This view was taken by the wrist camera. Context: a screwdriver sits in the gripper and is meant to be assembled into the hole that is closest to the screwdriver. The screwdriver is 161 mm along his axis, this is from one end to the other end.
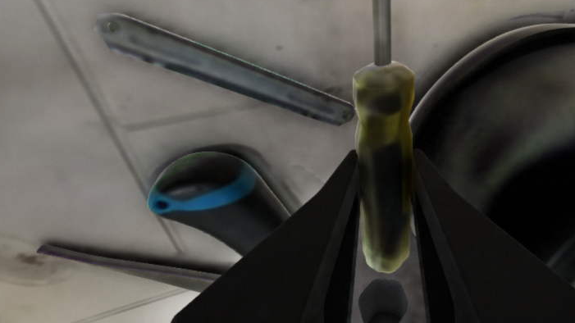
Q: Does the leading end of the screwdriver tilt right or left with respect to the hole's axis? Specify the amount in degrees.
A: left, 0.6°
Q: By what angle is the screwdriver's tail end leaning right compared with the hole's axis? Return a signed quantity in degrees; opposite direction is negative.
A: 0.6
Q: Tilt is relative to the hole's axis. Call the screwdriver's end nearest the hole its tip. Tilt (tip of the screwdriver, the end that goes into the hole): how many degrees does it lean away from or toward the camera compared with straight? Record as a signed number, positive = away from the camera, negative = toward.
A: -4.4°
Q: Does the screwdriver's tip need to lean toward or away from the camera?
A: It needs to lean away from the camera.
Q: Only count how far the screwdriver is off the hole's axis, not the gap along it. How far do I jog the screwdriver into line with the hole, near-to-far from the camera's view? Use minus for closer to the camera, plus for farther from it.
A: -1 mm
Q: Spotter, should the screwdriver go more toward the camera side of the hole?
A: Yes
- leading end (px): (386, 259)
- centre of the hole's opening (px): (383, 302)
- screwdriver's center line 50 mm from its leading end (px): (383, 167)
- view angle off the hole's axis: 25.9°
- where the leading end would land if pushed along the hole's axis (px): (387, 298)
